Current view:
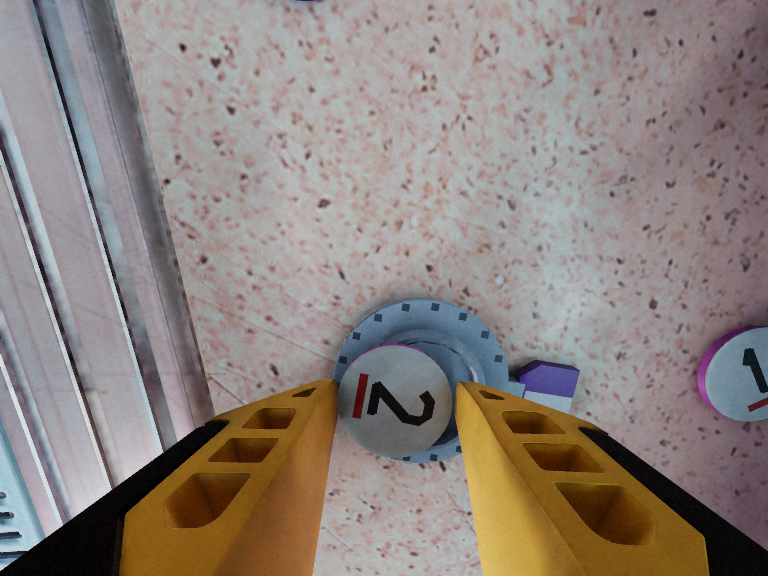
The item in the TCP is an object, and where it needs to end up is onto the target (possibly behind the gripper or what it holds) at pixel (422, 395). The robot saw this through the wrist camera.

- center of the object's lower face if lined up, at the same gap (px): [424, 403]
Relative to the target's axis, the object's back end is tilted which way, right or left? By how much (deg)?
0 degrees
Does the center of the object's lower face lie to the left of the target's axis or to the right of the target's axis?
left
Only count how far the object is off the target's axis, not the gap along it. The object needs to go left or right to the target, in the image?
Right
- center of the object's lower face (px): [394, 397]
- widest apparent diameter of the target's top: 125 px
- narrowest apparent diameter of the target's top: 115 px
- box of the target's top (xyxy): [360, 336, 484, 451]
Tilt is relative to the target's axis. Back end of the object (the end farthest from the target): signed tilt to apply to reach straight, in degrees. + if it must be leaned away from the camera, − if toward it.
5°
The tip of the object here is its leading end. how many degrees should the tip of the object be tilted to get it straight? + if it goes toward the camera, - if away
+5°
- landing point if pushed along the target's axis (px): [394, 390]
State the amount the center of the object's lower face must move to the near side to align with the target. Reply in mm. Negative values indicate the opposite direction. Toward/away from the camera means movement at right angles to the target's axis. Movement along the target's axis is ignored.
-3.6
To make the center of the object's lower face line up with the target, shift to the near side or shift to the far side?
far side
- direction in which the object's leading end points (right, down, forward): [0.03, -0.05, 1.00]
